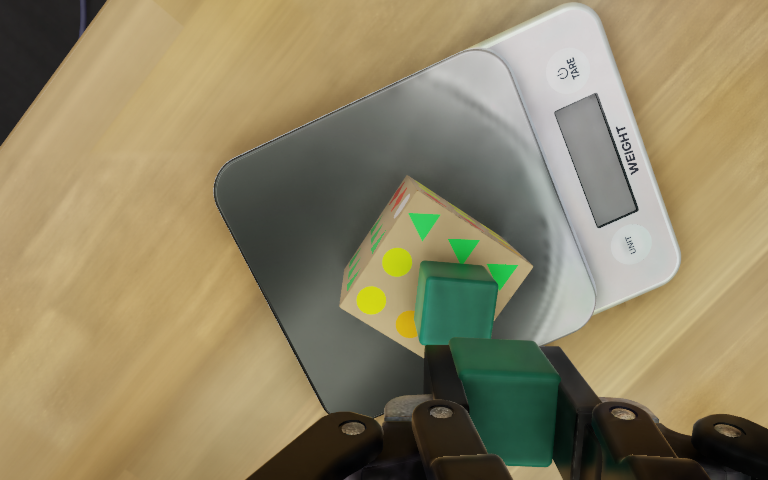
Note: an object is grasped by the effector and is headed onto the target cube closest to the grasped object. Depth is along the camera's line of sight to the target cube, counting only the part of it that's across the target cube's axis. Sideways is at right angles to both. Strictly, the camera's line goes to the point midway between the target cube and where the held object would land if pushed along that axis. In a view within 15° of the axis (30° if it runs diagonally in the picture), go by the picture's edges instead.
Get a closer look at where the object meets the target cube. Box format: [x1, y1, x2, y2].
[390, 210, 610, 430]
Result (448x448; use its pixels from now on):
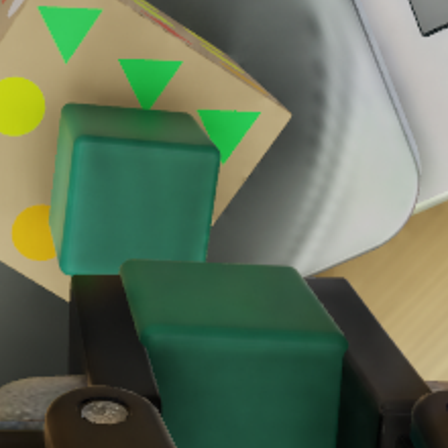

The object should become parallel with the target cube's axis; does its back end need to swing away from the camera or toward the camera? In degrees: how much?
away, 1.9°

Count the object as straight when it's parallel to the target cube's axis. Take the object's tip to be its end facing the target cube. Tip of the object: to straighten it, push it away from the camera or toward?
Toward

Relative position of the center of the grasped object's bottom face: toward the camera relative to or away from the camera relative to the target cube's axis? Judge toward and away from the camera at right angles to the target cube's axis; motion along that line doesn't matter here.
away

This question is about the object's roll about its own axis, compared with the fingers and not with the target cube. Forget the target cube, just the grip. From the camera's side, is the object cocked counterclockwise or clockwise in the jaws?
clockwise

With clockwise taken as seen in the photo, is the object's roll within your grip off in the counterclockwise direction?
No

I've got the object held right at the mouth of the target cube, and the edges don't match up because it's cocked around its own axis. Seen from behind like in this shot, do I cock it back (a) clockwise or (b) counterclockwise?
a

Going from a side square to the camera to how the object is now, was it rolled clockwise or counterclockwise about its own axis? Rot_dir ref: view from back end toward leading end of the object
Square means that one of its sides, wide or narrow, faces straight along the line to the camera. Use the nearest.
clockwise
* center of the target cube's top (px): (140, 214)
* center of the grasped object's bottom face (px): (201, 342)
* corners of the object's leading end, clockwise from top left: (118, 254), (298, 262), (280, 427), (106, 420)
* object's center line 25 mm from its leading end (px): (238, 429)
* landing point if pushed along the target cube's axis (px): (158, 251)
